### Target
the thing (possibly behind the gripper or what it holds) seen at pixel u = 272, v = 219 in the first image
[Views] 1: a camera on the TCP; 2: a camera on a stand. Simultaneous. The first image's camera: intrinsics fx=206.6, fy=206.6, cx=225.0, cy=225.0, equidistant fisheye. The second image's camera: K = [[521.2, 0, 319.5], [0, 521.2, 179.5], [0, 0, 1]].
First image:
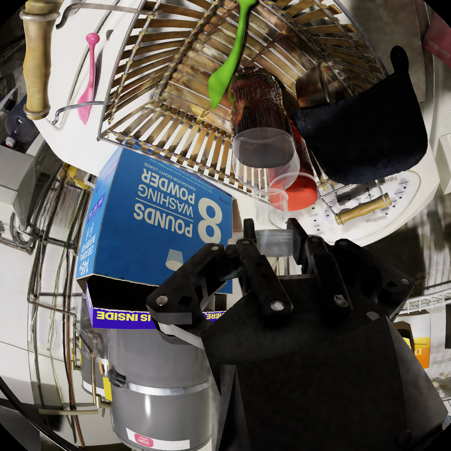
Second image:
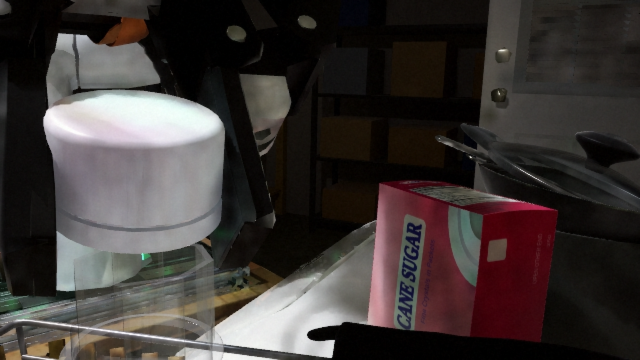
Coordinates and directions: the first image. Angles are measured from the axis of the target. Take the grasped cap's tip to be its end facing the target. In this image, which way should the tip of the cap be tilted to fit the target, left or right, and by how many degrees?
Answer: Left, 2 degrees
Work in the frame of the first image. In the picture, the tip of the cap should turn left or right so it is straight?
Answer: left
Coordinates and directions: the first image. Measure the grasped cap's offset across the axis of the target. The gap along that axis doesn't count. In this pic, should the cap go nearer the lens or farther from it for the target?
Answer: Farther
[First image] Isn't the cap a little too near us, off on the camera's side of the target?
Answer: Yes
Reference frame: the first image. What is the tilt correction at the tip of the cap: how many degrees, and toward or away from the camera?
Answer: 16° away from the camera
